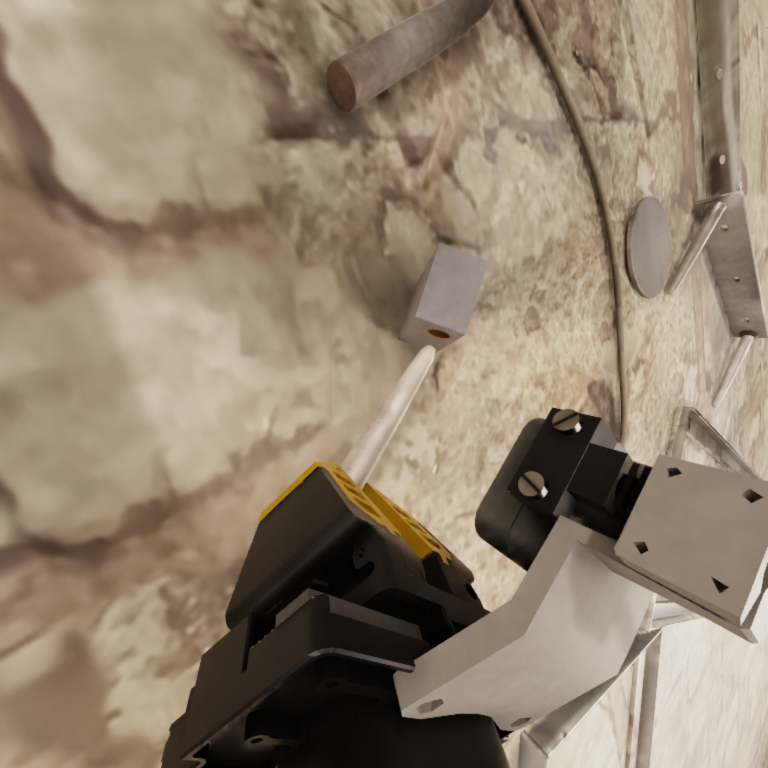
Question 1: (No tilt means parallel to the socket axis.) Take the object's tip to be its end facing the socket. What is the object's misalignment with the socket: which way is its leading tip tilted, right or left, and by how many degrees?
Right, 13 degrees
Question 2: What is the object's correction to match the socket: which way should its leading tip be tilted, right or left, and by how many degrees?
Left, 13 degrees
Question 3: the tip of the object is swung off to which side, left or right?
right
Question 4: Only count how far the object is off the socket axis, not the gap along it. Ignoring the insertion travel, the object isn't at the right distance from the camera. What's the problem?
It's too far from the camera.
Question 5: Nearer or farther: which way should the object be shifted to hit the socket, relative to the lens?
Nearer
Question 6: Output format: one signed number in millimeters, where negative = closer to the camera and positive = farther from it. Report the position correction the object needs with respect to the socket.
-3.2
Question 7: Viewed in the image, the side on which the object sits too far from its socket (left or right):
Left
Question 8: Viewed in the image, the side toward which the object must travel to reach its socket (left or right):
Right
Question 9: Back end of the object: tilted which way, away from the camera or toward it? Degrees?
Toward the camera, 9°
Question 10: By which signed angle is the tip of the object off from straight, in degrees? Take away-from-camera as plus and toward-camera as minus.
+9°
